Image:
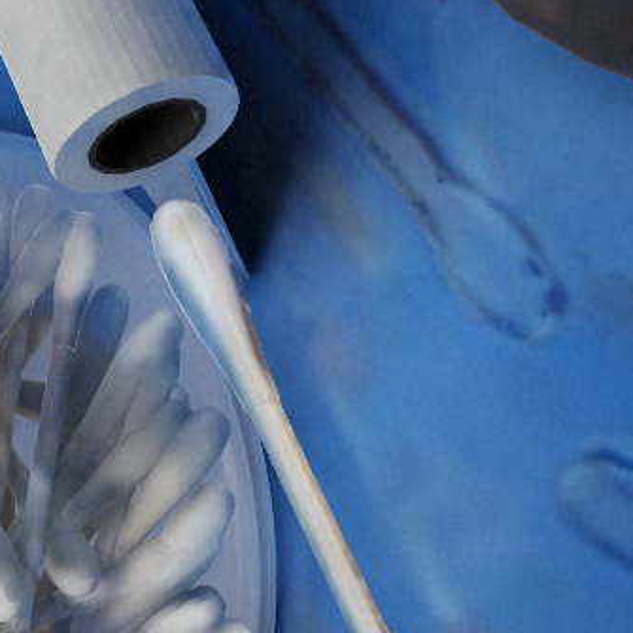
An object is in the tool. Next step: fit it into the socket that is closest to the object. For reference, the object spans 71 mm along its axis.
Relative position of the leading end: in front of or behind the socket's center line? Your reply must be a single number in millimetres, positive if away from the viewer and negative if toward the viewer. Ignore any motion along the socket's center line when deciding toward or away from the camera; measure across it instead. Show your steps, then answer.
Leading end at (168, 205), socket at (147, 137)
Gap along the axis ≈ 3.0 mm
Pushed straight in, it lands at (151, 168)
Its miss has a component of 30.0 px away from the viewer
Scale that way ≈ 6.54 px/mm
Offset = 30.0 / 6.54 = 4.6 mm
So: 4.6
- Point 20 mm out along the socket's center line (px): (281, 419)
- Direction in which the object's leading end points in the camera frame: [-0.37, -0.83, 0.41]
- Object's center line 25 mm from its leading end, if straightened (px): (337, 561)
